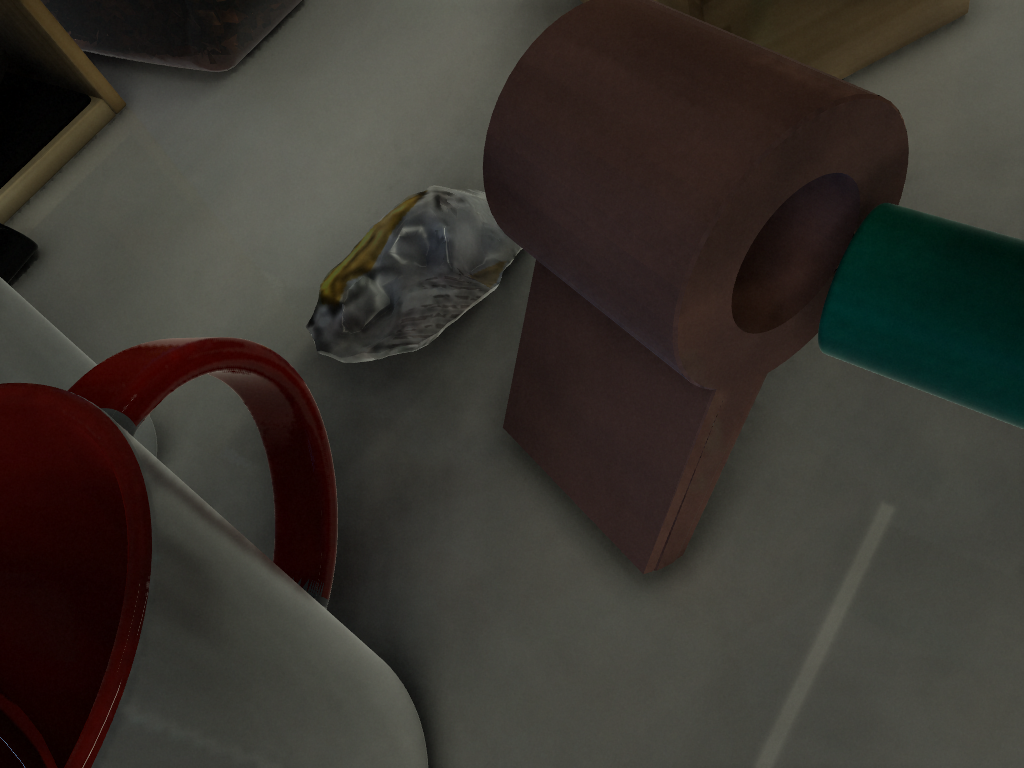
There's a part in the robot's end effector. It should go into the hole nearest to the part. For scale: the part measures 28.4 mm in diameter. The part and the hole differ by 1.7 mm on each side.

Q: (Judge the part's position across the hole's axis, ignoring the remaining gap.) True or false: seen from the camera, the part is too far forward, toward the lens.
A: False

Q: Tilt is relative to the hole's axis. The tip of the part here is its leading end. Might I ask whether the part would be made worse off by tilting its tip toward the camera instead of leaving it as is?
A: Yes

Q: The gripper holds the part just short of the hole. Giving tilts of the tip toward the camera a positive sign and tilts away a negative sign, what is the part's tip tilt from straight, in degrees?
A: +11.2°

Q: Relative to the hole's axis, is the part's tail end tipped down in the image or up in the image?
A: up

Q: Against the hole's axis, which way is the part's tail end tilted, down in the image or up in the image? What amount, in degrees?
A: up, 12.4 degrees
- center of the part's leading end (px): (851, 278)
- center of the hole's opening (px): (797, 257)
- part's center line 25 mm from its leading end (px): (1000, 327)
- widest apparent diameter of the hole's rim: 187 px
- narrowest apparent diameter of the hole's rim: 84 px
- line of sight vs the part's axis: 77.8 degrees
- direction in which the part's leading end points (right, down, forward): [-0.78, -0.38, 0.50]
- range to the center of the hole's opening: 15.9 cm
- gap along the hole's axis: 7.2 mm
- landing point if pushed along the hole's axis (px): (819, 259)
